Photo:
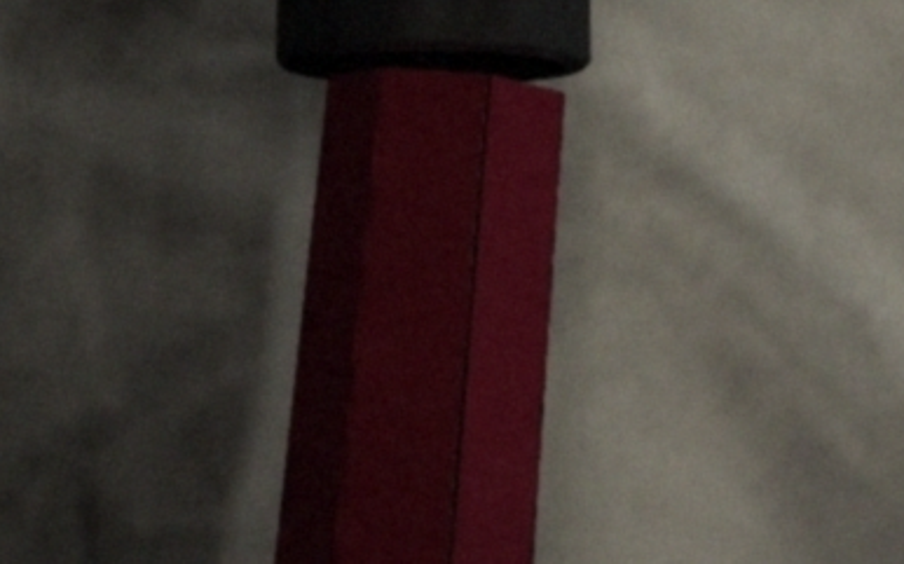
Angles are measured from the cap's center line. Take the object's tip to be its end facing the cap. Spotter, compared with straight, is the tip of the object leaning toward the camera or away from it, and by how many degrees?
Away from the camera, 4°
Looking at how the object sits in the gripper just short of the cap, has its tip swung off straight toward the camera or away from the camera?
Its tip has swung 4° away from the camera.
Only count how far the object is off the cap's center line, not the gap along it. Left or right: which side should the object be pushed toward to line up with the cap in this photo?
left
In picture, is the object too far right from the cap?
Yes
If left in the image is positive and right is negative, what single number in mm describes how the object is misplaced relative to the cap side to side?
-0.8 mm
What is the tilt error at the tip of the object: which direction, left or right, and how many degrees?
Right, 5°
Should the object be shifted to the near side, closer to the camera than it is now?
No
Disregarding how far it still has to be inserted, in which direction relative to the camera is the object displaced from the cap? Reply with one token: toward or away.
toward
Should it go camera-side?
No.
